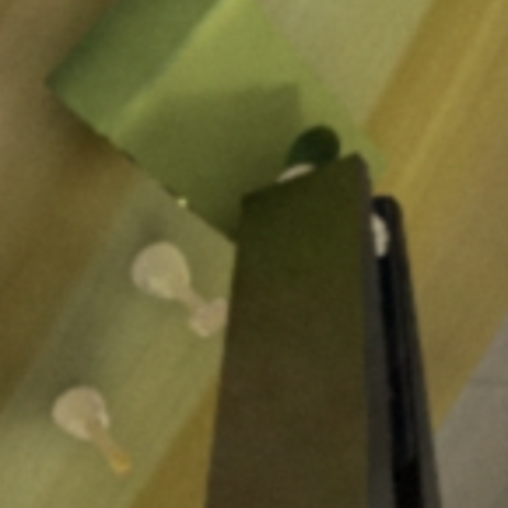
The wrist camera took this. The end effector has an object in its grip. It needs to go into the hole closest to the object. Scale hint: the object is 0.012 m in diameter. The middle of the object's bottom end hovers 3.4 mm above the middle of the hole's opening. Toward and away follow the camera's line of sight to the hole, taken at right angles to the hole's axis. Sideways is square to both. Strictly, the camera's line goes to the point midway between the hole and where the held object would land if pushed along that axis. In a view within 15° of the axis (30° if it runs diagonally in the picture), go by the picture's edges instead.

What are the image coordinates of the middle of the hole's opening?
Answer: (312, 158)

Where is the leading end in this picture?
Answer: (297, 194)

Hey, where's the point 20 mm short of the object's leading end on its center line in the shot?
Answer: (364, 235)

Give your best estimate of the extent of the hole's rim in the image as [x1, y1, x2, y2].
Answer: [284, 125, 340, 191]

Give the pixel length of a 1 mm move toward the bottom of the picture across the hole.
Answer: 5.2

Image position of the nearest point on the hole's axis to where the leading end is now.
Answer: (324, 165)

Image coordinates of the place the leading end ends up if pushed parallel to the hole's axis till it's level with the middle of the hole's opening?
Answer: (286, 187)

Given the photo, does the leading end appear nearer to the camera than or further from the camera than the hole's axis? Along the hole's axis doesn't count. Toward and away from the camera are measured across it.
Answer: Nearer

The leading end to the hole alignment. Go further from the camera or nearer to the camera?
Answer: Further

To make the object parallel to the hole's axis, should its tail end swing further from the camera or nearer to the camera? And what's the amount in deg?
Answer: Further, 8°

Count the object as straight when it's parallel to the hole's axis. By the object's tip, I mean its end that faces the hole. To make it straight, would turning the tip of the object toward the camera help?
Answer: Yes

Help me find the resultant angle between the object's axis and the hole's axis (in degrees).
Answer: 8°
